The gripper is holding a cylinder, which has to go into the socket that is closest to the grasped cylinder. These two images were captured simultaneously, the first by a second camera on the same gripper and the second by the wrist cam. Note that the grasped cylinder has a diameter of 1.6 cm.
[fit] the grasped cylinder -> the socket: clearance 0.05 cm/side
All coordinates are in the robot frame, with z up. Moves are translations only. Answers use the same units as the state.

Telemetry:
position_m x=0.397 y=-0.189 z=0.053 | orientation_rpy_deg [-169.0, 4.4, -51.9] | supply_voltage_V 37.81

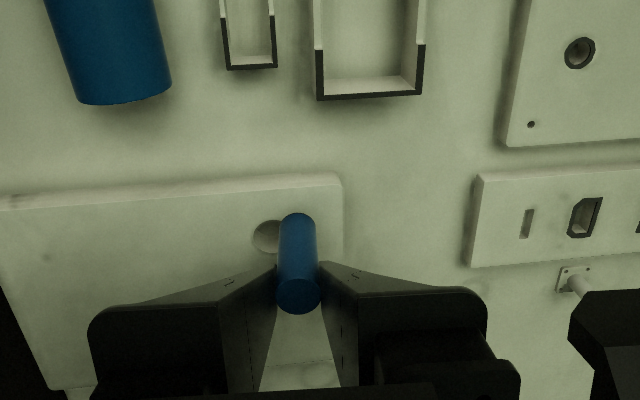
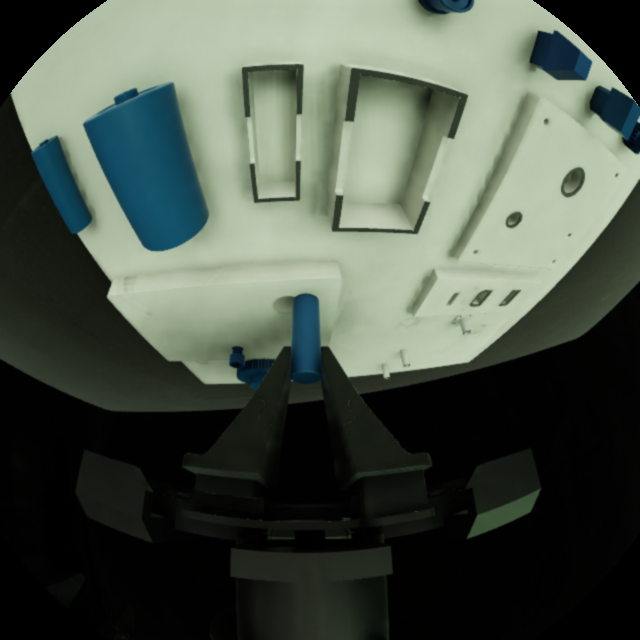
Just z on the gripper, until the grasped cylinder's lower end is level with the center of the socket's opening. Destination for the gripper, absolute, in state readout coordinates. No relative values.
x=0.397 y=-0.189 z=0.052
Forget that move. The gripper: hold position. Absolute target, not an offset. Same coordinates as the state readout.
x=0.397 y=-0.189 z=0.053
